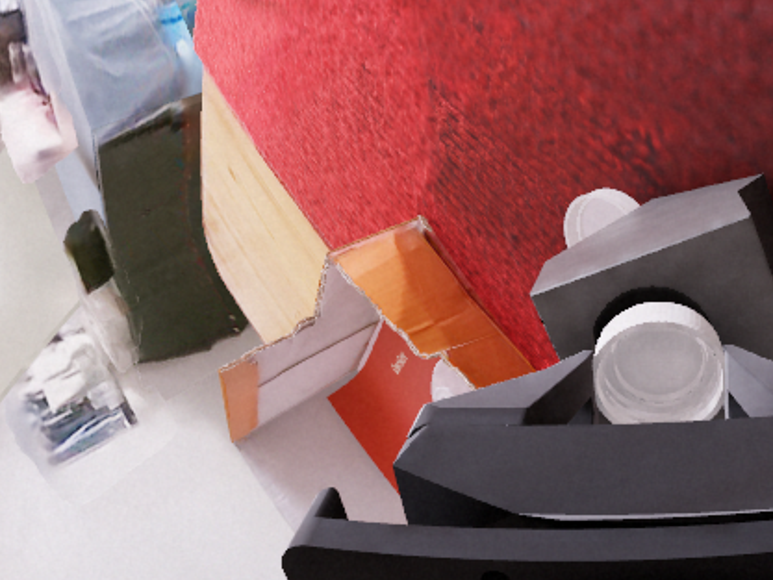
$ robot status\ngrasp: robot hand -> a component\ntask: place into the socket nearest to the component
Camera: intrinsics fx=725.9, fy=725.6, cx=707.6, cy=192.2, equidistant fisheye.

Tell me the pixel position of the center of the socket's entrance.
[652, 344]
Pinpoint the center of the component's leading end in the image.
[659, 355]
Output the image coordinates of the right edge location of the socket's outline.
[714, 343]
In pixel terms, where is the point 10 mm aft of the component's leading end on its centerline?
[659, 375]
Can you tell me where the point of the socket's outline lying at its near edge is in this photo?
[651, 286]
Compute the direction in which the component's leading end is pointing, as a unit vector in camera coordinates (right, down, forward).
[-0.07, -0.30, 0.95]
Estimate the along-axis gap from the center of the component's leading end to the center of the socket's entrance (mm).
12.8 mm
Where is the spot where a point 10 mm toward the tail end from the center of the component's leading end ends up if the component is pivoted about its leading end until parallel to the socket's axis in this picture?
[659, 371]
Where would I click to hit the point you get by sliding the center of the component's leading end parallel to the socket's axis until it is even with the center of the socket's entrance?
[658, 337]
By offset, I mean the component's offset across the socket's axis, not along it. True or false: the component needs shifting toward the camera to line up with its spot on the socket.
False
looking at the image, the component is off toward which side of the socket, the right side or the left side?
the right side
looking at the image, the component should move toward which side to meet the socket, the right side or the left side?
the left side
